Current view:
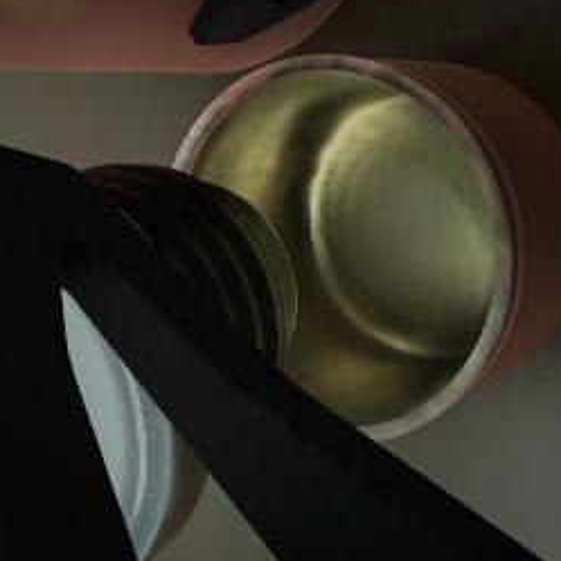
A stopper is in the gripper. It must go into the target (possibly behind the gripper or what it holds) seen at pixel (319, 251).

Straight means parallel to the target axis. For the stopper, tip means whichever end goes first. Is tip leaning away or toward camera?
away
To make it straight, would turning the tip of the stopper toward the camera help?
Yes
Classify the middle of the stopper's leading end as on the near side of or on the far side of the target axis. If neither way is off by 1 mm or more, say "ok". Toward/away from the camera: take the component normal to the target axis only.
far side
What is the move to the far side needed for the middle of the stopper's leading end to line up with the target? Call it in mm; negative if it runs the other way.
-5
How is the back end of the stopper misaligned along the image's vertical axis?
Tilted down
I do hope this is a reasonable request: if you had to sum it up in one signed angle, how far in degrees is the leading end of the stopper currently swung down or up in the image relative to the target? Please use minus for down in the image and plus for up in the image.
+7°
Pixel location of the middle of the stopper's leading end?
(197, 286)
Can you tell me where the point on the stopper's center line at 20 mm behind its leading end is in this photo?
(128, 322)
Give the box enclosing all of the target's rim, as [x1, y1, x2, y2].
[172, 70, 494, 430]
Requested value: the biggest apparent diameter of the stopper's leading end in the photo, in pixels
220
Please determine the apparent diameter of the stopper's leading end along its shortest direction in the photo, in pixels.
187
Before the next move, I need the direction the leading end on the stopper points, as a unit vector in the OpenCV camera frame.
[0.49, -0.20, 0.85]
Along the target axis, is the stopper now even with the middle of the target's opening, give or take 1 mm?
no
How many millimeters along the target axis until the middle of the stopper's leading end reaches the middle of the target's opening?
29 mm
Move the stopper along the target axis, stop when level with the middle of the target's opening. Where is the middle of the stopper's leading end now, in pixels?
(294, 262)
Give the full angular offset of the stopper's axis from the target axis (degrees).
8
